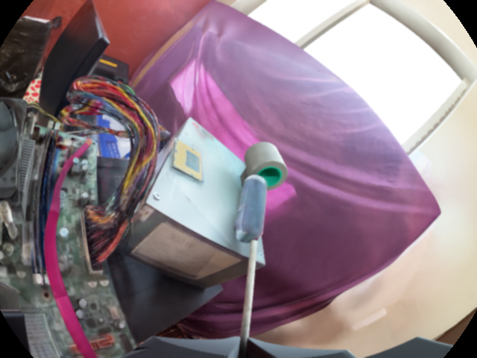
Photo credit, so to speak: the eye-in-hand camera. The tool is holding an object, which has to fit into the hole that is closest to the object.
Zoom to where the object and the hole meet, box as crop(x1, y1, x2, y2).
crop(190, 130, 310, 250)
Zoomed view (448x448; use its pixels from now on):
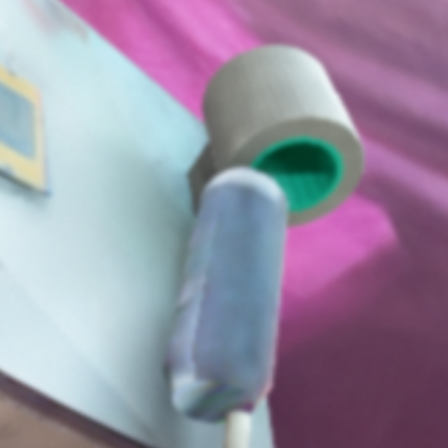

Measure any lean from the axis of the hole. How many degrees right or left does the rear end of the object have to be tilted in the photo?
14.4° right.

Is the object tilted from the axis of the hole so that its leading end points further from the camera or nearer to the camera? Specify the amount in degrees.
7.0 degrees further

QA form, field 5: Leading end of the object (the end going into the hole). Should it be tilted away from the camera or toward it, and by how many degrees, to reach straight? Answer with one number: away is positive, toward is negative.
-7.0°

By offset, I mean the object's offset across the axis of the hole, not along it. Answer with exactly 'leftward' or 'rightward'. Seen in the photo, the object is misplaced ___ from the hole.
leftward

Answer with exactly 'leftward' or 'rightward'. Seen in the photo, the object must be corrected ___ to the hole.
rightward
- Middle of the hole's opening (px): (295, 176)
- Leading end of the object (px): (245, 192)
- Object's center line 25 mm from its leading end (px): (237, 263)
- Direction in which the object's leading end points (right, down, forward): [0.14, -0.64, 0.76]
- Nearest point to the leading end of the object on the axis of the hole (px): (296, 181)
